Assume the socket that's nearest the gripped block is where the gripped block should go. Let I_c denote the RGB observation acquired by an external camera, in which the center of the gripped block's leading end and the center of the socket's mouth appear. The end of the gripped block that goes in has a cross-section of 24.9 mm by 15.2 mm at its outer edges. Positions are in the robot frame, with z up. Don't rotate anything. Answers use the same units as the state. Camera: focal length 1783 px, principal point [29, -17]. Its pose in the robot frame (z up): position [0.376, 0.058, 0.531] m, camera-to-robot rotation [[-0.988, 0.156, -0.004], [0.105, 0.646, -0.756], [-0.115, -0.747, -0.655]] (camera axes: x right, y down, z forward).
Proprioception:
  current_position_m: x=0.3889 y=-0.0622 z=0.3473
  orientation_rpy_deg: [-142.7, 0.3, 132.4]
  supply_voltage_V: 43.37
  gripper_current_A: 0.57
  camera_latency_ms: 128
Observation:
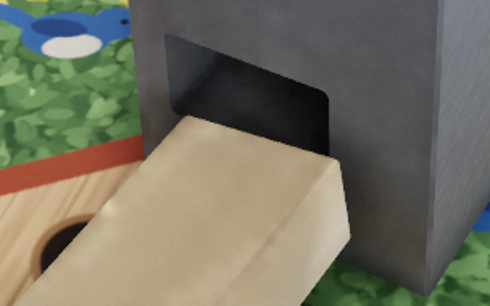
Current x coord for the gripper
0.3889
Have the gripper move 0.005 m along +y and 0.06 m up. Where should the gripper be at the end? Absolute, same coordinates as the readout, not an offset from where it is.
x=0.3889 y=-0.0572 z=0.4073
